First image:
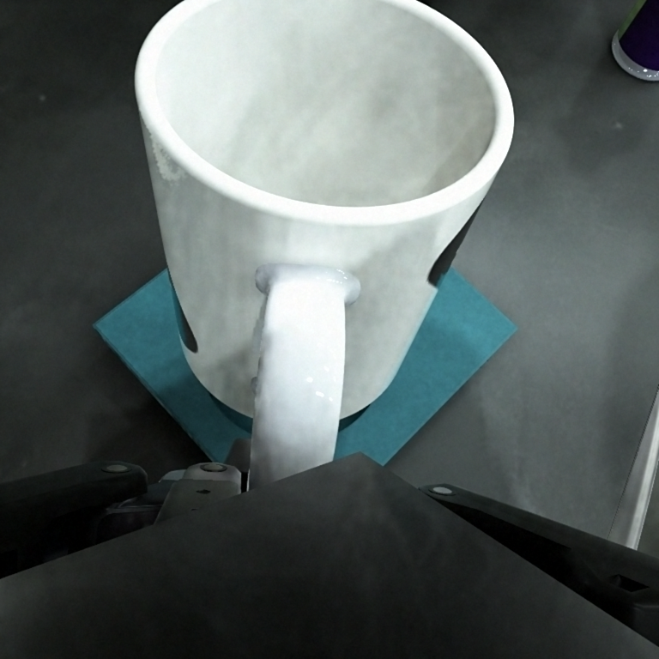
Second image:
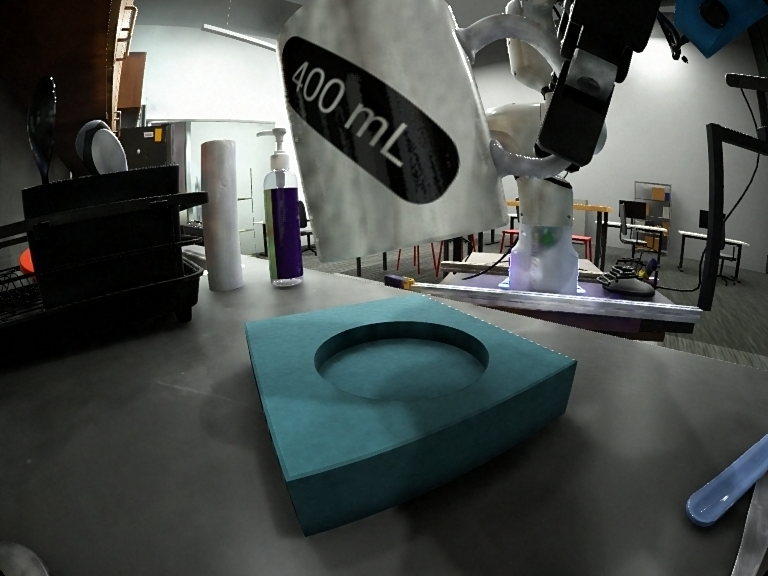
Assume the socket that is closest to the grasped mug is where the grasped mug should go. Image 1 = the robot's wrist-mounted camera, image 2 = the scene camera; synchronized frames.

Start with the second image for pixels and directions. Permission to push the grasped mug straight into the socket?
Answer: Not yet. Swing the grasped mug's upper end 10.9° to the right and 4.9° toward the viewer, pivoting on its bottom. Move the grasped mug 6.5 mm to the left and 2.7 mm away from the viewer. Then push it straight in.

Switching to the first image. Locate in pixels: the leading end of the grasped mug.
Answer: [295, 321]

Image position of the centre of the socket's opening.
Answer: [293, 349]

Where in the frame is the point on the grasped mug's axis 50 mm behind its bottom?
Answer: [307, 233]

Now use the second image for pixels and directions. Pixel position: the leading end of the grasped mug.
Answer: [414, 241]

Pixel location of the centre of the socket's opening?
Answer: [401, 351]

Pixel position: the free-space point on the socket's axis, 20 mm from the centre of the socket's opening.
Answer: [401, 313]

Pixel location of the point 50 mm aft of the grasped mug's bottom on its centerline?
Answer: [390, 133]

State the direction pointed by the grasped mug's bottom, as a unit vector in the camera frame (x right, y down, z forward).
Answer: [0.21, 0.97, 0.15]

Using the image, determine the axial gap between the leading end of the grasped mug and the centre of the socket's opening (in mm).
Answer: 54.2 mm

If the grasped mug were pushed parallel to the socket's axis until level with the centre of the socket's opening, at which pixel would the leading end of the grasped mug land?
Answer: [414, 353]

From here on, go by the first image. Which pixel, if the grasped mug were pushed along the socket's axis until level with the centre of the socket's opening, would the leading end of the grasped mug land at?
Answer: [290, 364]
